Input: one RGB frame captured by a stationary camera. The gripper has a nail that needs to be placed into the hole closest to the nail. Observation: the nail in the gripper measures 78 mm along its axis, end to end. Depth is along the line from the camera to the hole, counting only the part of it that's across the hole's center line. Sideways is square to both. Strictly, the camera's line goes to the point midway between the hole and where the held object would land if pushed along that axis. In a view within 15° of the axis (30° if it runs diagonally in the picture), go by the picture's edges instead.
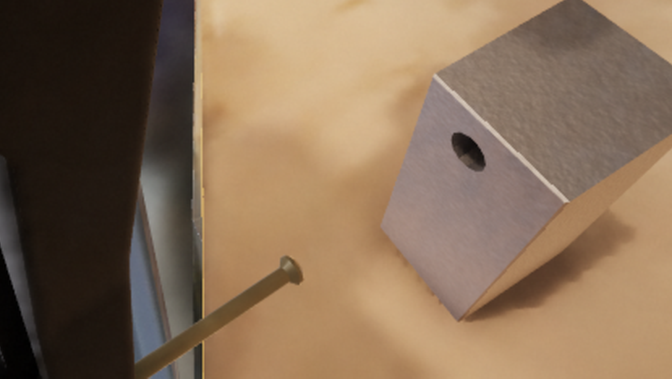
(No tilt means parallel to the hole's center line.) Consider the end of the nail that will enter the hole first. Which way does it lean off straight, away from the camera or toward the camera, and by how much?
Away from the camera, 11°

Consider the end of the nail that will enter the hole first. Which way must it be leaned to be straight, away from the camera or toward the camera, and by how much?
Toward the camera, 11°

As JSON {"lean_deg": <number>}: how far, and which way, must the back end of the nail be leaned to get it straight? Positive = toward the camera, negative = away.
{"lean_deg": -11}

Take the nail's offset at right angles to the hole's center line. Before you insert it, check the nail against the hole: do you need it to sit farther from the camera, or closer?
Closer

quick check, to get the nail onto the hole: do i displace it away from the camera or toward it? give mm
toward the camera, 2 mm

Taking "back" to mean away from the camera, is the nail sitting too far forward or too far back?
too far back

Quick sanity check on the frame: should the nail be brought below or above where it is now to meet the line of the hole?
Above

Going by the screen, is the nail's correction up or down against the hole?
The correction is up on the screen.
